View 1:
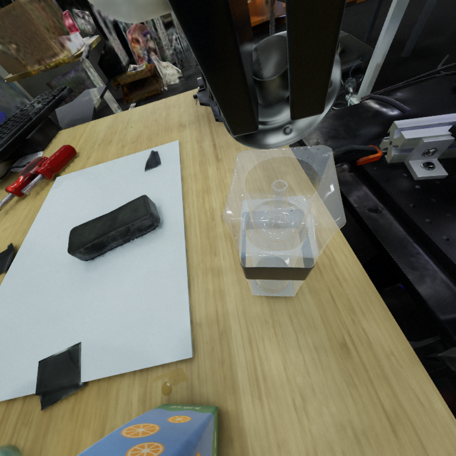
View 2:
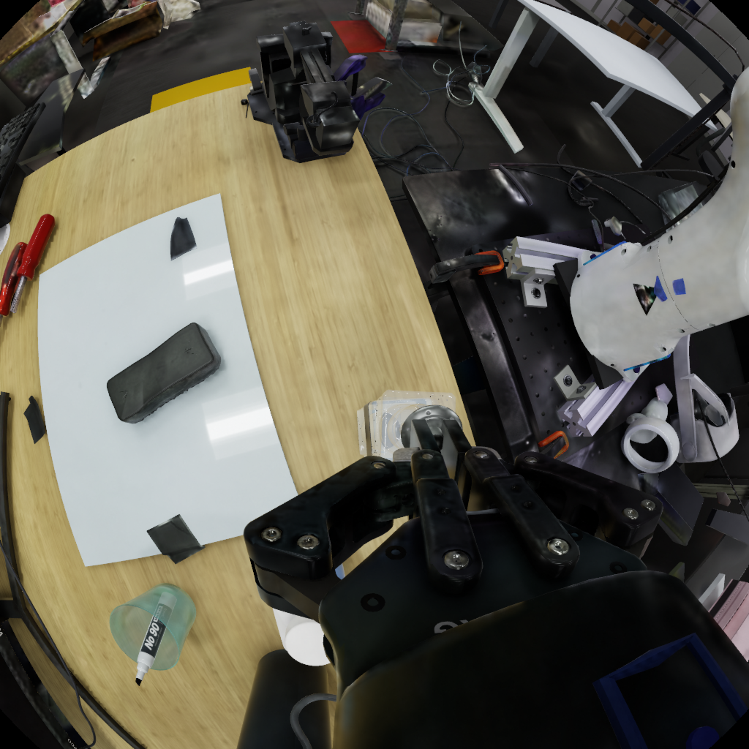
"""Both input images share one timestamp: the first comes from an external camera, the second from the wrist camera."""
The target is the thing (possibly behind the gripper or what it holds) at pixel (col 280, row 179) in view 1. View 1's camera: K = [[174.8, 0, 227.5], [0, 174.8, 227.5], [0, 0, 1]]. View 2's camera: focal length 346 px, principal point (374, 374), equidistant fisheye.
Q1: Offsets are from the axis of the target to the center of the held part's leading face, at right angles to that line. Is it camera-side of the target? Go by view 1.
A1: Yes.

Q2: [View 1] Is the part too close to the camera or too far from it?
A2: Too close
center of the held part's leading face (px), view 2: (431, 433)
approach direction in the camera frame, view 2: [-0.14, 0.17, 0.98]
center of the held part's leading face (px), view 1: (274, 92)
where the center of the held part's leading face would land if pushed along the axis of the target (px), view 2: (414, 433)
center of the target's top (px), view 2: (420, 429)
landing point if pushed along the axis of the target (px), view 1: (271, 183)

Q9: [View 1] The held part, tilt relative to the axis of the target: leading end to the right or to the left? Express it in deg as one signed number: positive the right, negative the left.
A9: 5.7

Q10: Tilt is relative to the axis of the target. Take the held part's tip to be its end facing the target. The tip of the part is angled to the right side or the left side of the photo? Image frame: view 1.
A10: It is angled to the right side.
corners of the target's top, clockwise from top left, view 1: (236, 149), (332, 143), (349, 226), (220, 221)

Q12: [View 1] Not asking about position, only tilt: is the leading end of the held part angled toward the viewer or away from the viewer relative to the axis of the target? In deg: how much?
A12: 29.1 degrees away

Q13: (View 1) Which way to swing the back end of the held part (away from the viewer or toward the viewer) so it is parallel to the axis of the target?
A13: away
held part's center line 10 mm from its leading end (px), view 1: (269, 58)
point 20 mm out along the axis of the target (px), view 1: (283, 136)
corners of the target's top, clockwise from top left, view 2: (383, 389), (456, 392), (455, 466), (381, 467)

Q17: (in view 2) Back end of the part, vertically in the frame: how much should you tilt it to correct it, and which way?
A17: 28.5°, up

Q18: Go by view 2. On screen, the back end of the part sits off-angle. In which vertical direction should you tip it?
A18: Up
